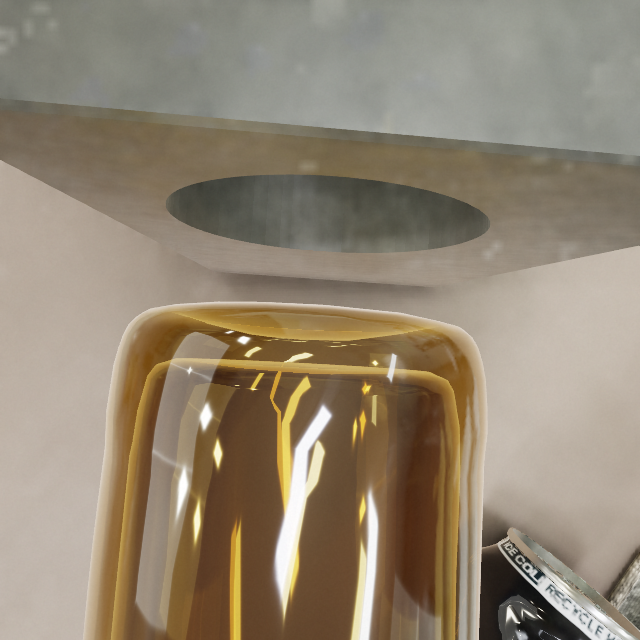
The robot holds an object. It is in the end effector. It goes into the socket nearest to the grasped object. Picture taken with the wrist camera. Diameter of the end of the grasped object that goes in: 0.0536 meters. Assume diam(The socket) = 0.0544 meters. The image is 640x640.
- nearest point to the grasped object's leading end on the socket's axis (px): [319, 320]
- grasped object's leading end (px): [305, 320]
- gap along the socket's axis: 17 mm
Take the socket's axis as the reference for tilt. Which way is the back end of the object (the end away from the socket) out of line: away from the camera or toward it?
Toward it
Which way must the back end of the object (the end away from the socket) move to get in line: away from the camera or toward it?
Away from the camera
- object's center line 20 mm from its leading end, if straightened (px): [297, 446]
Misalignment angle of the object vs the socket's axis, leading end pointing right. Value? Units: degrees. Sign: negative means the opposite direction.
0
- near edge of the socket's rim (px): [332, 176]
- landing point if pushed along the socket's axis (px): [312, 214]
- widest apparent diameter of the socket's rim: 325 px
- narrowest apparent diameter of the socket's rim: 75 px
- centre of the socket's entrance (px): [325, 227]
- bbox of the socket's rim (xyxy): [166, 175, 490, 252]
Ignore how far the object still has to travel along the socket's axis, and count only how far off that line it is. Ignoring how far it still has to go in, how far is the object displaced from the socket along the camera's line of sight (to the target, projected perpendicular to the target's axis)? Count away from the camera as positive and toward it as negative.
-9 mm
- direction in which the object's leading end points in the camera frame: [0.06, -0.99, 0.09]
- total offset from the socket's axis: 10 mm
